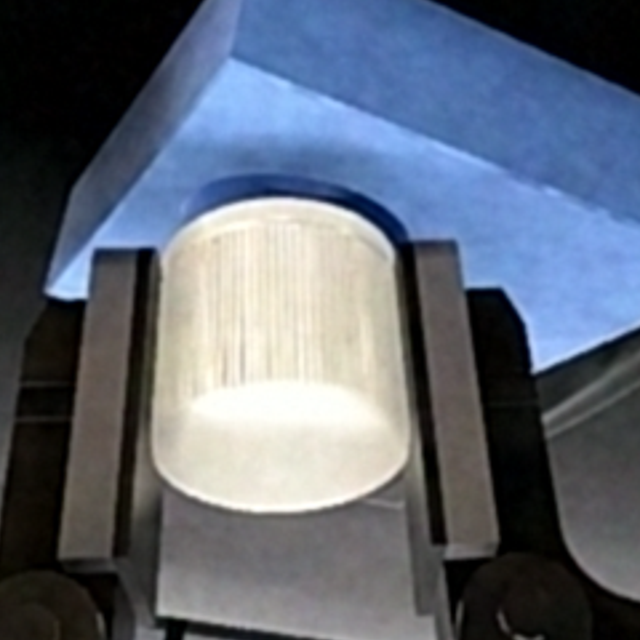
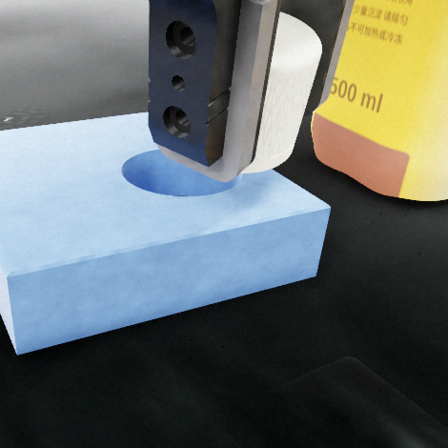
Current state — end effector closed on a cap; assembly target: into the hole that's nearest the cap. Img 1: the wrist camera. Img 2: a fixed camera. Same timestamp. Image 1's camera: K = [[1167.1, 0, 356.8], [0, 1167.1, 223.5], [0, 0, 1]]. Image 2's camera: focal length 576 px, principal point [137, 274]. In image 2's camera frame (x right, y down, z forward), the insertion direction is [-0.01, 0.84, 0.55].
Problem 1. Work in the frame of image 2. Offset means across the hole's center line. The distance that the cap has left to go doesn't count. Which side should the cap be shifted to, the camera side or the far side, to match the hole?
The far side, 8 mm.

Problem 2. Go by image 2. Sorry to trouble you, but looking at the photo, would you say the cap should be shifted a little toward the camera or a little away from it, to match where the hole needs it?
away

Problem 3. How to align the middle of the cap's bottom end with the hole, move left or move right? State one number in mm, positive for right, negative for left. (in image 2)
-12

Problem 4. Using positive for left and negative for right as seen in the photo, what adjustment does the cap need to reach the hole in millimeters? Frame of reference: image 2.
+12 mm

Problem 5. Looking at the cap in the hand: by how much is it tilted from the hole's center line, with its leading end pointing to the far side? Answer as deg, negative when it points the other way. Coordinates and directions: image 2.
15

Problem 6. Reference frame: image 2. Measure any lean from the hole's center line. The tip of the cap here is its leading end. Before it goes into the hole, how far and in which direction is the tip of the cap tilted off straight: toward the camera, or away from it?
15° away from the camera

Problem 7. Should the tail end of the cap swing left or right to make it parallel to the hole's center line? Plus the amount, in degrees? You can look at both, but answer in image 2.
4 deg left

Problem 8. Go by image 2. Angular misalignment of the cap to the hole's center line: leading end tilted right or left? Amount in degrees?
4 deg left
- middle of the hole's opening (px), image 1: [295, 233]
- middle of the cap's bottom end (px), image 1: [279, 273]
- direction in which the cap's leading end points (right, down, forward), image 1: [-0.06, -0.78, 0.63]
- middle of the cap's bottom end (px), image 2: [232, 135]
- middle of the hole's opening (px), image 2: [181, 170]
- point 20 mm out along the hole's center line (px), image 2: [185, 95]
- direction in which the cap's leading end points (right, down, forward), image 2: [-0.05, 0.66, 0.75]
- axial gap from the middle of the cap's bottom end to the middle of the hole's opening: 13 mm
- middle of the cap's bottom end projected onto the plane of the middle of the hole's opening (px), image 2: [227, 185]
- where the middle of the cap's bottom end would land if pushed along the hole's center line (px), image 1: [295, 181]
